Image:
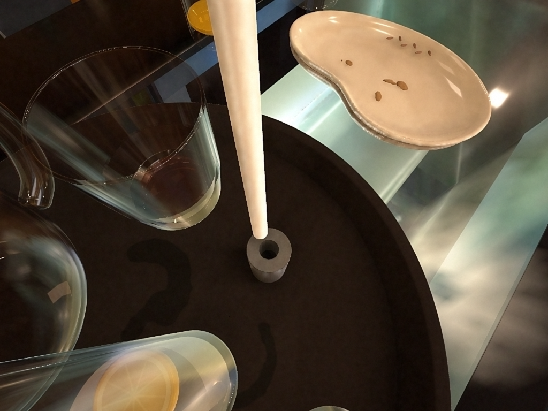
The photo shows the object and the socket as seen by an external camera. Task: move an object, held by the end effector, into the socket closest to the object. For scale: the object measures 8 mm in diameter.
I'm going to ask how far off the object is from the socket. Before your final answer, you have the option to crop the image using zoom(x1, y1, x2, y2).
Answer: zoom(210, 180, 310, 280)
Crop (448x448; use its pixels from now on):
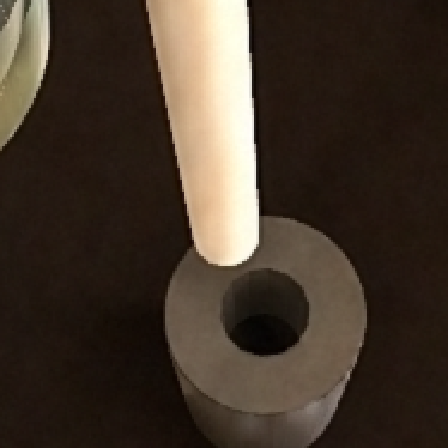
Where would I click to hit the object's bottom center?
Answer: (226, 235)
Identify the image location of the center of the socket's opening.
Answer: (264, 311)
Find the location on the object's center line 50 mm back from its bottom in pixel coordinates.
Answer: (199, 24)
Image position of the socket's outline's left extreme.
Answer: (219, 311)
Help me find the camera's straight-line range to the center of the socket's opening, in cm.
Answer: 14.7 cm
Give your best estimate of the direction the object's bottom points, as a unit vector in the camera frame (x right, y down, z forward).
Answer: [0.00, 0.44, 0.90]
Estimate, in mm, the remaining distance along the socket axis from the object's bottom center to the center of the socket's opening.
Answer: Hard to tell from nearly end-on: roughly 5 to 20 mm. A look from the side would settle it.
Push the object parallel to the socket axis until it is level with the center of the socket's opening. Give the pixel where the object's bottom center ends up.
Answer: (227, 250)
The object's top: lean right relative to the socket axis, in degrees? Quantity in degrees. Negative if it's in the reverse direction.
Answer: -1
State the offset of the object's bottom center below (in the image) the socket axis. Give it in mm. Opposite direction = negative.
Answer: -7.8
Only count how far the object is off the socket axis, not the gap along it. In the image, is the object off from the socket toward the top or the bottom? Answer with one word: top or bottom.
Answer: top
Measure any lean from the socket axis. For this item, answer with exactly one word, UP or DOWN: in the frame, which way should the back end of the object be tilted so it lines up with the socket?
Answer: DOWN
